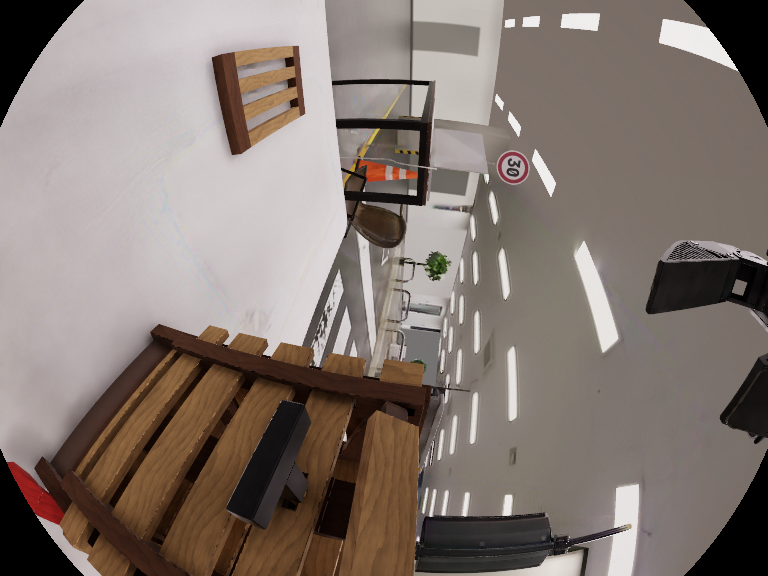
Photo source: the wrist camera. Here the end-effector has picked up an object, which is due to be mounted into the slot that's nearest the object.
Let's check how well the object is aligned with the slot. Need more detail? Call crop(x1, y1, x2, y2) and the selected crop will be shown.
crop(340, 350, 480, 490)
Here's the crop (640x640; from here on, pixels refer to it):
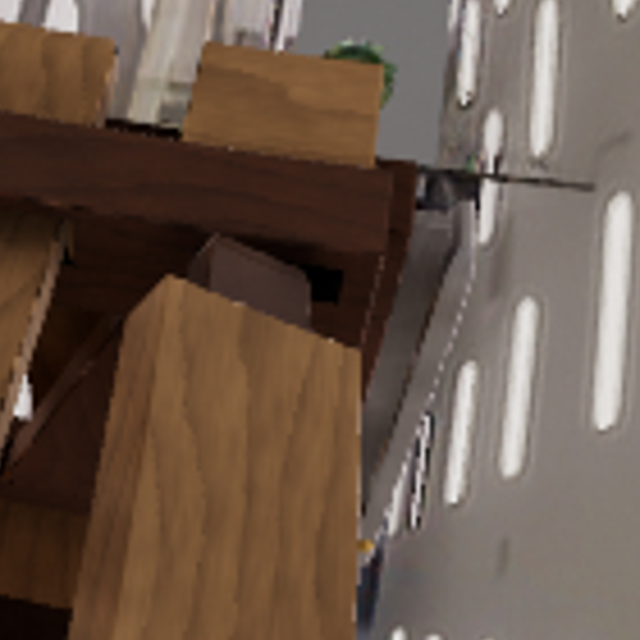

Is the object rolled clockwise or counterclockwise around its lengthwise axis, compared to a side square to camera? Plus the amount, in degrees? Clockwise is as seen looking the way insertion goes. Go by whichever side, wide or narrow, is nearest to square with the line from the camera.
27.6° clockwise
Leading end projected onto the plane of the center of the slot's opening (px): [253, 251]
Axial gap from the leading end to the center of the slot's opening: 1 mm
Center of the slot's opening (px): [267, 277]
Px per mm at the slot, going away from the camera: 5.2

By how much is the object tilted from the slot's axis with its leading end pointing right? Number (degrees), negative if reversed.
-4.0

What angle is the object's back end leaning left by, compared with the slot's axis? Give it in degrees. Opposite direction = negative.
-4.0
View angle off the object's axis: 49.2°
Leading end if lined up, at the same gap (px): [266, 285]
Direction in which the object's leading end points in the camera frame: [0.10, -0.43, 0.90]

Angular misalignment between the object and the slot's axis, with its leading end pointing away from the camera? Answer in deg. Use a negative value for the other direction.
+5.4

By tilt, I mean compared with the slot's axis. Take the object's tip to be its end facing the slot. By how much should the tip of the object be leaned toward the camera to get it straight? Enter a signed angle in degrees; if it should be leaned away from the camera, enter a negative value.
5.4°

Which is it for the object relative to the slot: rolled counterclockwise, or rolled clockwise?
Clockwise
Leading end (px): [252, 259]
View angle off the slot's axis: 55.1°
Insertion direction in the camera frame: [0.17, -0.50, 0.85]

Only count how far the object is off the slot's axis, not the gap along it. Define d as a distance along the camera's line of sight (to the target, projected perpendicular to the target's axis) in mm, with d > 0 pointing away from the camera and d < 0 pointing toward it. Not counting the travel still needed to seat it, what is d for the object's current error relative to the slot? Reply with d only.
-4
